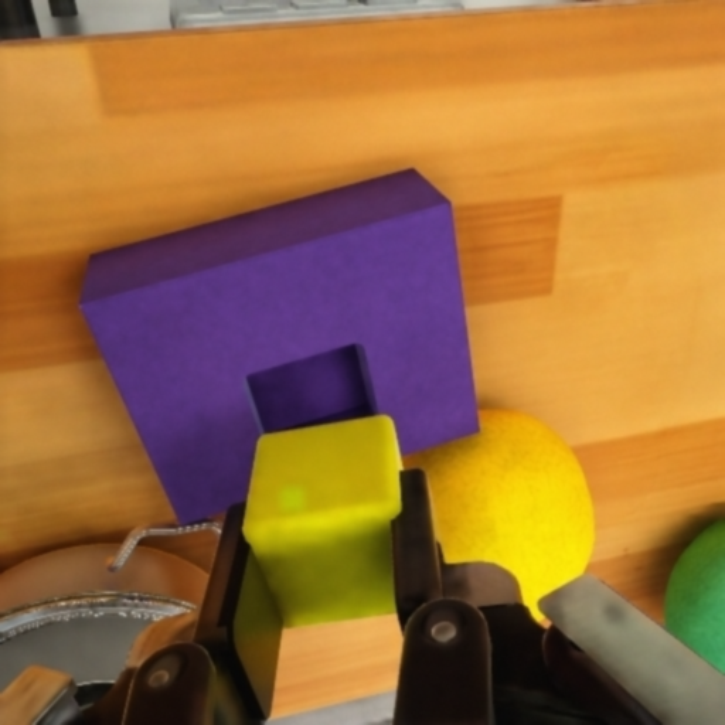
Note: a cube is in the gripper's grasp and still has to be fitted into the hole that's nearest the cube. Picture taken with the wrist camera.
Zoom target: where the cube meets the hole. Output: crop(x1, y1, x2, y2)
crop(160, 290, 550, 680)
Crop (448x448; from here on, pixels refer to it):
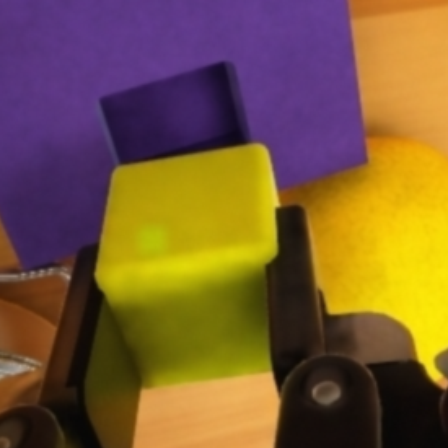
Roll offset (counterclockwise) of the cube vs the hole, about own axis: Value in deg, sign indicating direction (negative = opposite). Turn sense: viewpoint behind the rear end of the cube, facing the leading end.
0
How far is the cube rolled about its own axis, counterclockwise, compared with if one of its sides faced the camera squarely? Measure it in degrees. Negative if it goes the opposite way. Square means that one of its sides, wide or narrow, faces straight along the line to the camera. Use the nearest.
13
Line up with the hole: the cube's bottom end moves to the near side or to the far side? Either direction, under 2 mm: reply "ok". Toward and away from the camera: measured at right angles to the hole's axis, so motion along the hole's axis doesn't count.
ok
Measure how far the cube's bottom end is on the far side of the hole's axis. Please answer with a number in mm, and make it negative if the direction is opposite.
0.5
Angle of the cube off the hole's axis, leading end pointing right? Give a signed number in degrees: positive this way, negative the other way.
13
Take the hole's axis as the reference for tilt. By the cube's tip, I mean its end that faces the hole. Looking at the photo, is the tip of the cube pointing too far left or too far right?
It's pointing too far right.
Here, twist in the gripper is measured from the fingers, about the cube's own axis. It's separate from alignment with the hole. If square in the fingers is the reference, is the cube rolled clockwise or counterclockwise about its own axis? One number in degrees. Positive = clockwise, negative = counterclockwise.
2
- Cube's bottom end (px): (204, 209)
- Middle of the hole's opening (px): (179, 136)
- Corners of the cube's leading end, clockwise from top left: (111, 162), (265, 137), (289, 252), (149, 274)
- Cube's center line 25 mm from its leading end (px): (202, 307)
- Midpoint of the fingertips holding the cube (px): (203, 260)
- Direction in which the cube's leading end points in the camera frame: [-0.02, -0.52, 0.85]
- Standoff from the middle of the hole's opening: 25.0 mm
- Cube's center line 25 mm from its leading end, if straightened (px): (235, 302)
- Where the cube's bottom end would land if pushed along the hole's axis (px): (180, 137)
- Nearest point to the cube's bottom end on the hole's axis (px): (203, 207)
